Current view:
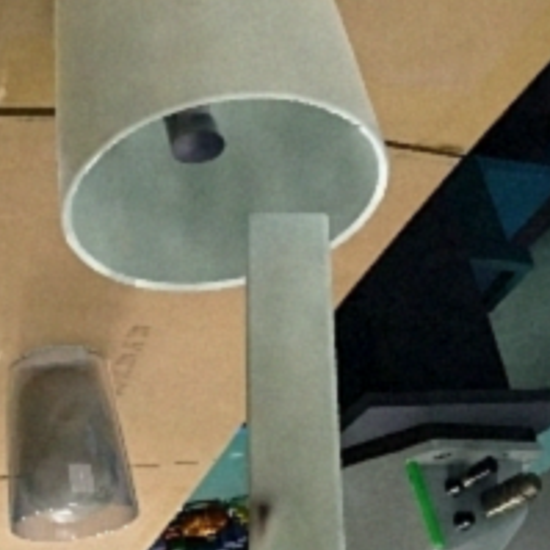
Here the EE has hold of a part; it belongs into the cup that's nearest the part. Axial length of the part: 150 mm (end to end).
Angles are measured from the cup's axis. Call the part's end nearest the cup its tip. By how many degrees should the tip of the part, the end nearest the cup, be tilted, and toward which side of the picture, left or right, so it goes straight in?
10° to the left
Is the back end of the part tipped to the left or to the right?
left
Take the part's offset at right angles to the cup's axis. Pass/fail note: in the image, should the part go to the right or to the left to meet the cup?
To the left
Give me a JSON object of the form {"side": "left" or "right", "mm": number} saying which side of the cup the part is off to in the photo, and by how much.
{"side": "right", "mm": 14}
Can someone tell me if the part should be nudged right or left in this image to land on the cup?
It should be nudged left.
